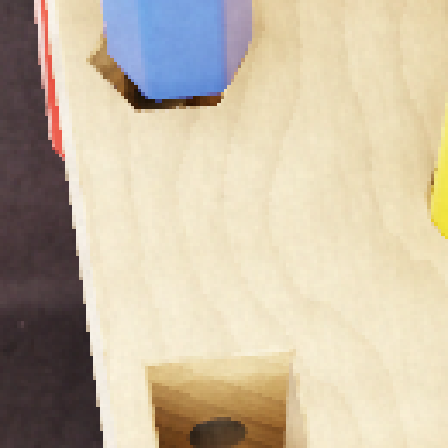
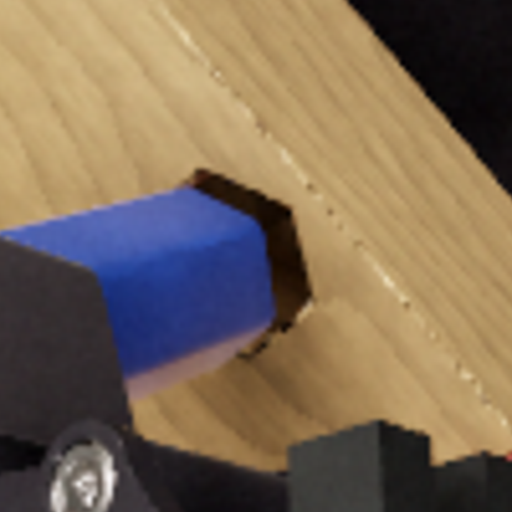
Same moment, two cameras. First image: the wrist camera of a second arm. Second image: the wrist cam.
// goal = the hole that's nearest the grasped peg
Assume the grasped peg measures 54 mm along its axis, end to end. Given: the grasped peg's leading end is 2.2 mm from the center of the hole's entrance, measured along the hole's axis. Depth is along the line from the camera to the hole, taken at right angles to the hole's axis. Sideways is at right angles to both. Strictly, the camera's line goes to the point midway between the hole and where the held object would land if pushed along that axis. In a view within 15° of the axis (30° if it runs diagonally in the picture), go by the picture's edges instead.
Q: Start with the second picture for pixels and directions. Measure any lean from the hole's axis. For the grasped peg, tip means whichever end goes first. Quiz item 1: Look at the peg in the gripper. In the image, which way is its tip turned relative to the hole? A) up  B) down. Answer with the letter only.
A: B
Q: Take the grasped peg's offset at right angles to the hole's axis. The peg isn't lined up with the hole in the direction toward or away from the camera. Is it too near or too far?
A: Too far
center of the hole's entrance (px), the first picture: [167, 55]
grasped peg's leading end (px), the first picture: [180, 43]
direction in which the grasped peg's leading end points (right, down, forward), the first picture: [-0.04, 0.26, 0.96]
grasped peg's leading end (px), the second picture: [201, 277]
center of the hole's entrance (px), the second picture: [225, 263]
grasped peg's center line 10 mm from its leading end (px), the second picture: [142, 295]
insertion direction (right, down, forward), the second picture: [0.45, -0.29, 0.84]
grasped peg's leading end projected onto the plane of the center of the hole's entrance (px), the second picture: [212, 268]
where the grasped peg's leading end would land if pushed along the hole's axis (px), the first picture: [180, 56]
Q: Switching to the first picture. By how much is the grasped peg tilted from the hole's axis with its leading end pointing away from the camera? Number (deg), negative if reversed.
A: 11
